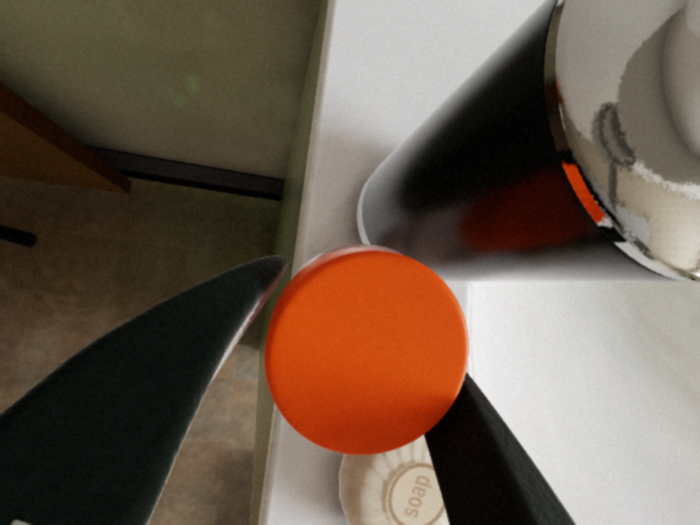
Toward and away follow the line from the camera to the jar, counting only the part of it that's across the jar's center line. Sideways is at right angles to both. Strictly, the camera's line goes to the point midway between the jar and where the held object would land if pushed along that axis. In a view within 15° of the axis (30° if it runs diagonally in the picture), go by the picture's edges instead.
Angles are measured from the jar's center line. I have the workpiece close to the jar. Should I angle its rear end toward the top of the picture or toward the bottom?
Top

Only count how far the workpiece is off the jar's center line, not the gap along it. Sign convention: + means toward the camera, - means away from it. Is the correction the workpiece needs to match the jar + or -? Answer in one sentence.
The correction is -.

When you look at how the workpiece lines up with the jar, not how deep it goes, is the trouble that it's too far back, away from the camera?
No

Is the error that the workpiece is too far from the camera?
No

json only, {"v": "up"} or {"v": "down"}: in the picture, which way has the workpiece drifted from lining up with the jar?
{"v": "down"}

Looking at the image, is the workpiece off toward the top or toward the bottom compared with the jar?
It's off toward the bottom of the image.
